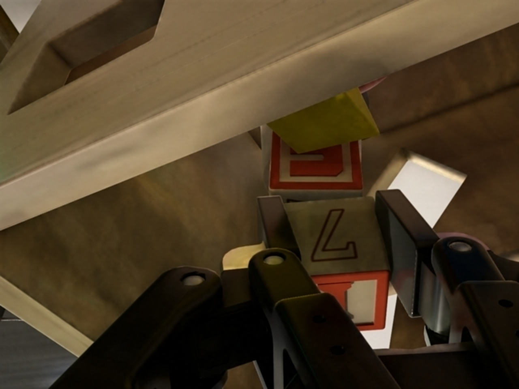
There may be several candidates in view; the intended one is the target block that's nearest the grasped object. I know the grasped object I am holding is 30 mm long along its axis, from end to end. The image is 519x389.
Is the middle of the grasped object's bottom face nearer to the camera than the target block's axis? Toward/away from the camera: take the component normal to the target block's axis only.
no

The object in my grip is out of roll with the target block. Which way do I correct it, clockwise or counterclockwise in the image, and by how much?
Clockwise, by 3°.

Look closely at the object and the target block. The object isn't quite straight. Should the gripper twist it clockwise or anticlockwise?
clockwise

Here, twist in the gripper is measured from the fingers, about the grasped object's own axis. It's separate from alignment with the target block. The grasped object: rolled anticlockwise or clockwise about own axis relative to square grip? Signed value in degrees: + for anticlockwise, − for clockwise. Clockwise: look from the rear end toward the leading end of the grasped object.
6

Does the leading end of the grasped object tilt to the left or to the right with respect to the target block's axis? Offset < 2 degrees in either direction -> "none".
left

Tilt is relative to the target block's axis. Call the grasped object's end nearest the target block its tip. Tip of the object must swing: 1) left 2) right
2

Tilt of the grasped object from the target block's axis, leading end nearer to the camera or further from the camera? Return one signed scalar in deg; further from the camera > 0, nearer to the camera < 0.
1

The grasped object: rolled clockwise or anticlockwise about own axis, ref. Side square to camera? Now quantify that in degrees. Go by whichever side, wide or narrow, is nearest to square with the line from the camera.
4 degrees clockwise
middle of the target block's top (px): [315, 220]
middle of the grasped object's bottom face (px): [326, 230]
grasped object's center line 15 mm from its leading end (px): [331, 265]
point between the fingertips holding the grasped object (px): [327, 223]
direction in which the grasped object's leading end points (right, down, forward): [-0.02, -0.69, 0.72]
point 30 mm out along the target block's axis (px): [316, 295]
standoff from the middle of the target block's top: 3 mm
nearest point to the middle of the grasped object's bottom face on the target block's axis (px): [315, 227]
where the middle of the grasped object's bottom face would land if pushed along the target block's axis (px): [326, 223]
